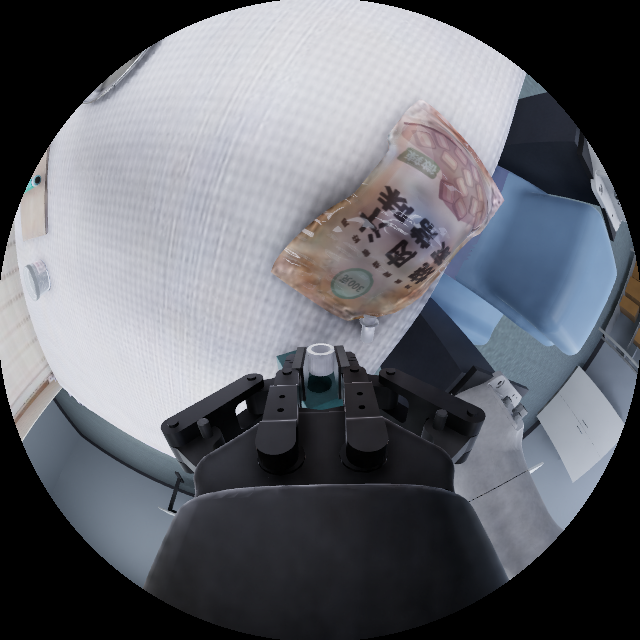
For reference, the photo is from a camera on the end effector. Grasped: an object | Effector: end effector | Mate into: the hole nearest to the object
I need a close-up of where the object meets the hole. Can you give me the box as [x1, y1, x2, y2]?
[270, 310, 370, 410]
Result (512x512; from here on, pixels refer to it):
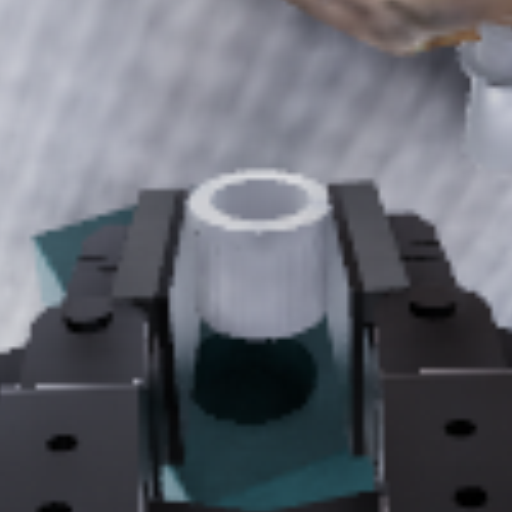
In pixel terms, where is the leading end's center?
[261, 306]
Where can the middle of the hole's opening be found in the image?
[249, 373]
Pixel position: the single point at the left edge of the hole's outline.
[182, 372]
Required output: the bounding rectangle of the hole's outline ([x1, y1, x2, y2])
[182, 326, 316, 423]
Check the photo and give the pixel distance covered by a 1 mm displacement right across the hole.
6.8
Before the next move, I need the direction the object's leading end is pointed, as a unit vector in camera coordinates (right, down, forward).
[0.01, 0.96, 0.29]
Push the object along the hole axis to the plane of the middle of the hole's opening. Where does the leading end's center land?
[261, 375]
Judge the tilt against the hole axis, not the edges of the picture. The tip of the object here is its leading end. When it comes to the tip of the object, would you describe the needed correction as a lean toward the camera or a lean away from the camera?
Away
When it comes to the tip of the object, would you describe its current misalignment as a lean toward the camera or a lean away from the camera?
Toward
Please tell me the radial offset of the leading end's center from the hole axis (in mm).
1.7 mm
